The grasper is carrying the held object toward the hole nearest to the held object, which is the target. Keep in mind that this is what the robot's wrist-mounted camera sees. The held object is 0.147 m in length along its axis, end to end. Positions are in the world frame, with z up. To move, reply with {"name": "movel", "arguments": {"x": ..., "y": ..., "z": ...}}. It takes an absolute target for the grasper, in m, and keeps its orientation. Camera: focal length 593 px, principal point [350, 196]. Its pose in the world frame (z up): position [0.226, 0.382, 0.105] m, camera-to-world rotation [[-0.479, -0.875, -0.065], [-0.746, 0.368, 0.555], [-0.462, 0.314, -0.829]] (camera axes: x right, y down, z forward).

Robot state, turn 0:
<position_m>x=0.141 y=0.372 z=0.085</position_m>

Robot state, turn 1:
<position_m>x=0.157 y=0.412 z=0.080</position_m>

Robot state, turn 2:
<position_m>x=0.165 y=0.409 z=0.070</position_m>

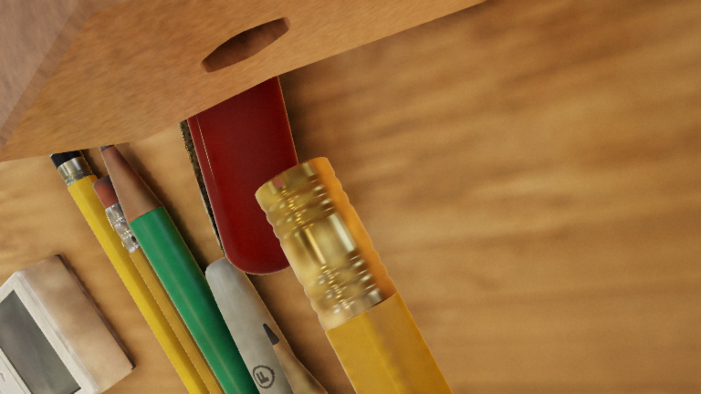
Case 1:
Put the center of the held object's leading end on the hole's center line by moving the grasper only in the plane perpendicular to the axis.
{"name": "movel", "arguments": {"x": 0.165, "y": 0.405, "z": 0.073}}
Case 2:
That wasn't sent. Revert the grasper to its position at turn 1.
{"name": "movel", "arguments": {"x": 0.157, "y": 0.412, "z": 0.080}}
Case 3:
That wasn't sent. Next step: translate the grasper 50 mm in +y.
{"name": "movel", "arguments": {"x": 0.165, "y": 0.459, "z": 0.070}}
